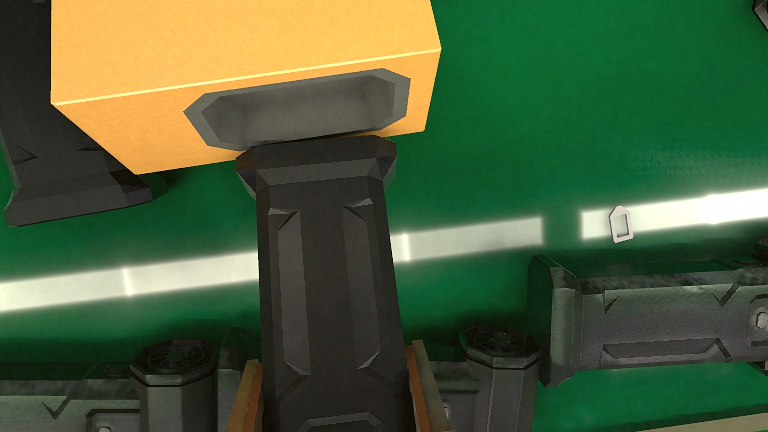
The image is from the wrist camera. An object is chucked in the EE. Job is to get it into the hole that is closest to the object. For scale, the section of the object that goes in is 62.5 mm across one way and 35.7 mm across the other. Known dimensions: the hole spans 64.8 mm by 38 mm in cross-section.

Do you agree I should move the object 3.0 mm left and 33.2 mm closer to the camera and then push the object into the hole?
Not yet. Tilt the object's rear end 3° right and 4° farther from the camera, pivoting on its leading end. Then make that move, and guide it straight in.
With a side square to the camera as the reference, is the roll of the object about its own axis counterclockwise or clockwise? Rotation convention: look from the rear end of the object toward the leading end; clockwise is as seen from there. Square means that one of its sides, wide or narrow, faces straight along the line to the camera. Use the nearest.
counterclockwise
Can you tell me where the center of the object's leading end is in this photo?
(318, 160)
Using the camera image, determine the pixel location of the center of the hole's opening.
(303, 114)
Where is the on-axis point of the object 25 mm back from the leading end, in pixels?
(323, 217)
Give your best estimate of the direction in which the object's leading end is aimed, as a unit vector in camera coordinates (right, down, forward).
[-0.12, -0.93, 0.35]
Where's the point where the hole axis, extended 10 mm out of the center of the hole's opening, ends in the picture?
(307, 139)
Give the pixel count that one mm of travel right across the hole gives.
2.9
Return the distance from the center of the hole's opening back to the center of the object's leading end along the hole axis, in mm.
4.0
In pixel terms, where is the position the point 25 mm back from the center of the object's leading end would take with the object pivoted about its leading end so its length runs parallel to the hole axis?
(327, 218)
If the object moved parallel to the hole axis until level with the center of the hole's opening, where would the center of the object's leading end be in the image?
(317, 151)
